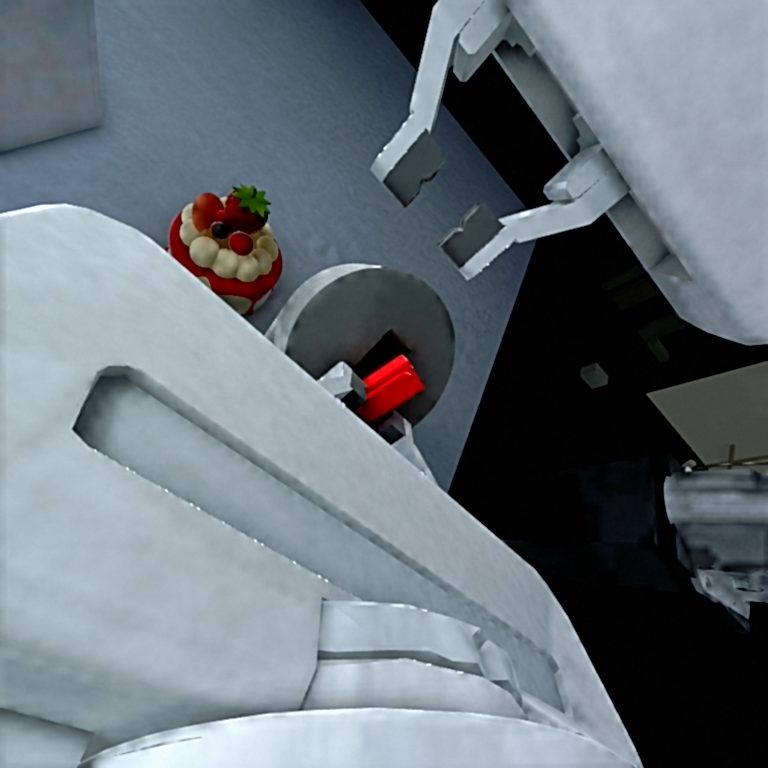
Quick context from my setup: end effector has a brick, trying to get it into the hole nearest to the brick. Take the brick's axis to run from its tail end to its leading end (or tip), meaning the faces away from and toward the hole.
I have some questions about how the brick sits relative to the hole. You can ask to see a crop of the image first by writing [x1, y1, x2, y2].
[280, 300, 450, 470]
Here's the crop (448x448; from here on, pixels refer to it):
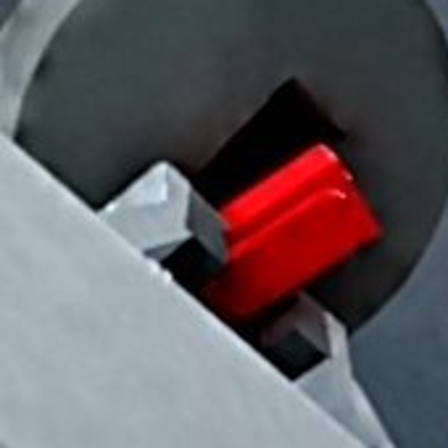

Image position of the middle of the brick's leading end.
(269, 227)

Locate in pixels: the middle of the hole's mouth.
(260, 169)

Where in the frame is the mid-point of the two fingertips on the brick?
(223, 264)

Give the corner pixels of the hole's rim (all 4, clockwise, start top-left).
(293, 74), (346, 134), (228, 260), (168, 205)

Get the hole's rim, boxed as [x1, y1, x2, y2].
[168, 74, 346, 260]

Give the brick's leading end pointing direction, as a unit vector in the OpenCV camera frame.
[-0.23, -0.34, 0.91]

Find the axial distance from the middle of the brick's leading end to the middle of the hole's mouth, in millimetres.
5.8 mm

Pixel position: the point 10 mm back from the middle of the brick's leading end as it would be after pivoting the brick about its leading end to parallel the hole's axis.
(293, 247)

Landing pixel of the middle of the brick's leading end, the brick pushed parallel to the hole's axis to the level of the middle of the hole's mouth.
(257, 216)

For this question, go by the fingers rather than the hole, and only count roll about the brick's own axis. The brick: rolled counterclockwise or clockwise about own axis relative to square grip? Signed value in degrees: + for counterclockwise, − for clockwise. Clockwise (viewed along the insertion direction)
-11.6

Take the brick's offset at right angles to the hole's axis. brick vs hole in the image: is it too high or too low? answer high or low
low

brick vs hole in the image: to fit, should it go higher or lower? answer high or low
high

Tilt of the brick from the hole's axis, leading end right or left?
Right

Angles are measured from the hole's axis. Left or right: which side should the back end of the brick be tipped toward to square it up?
Right

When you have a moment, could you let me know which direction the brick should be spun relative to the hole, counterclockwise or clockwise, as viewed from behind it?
Counterclockwise

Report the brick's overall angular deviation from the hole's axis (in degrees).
10.5°
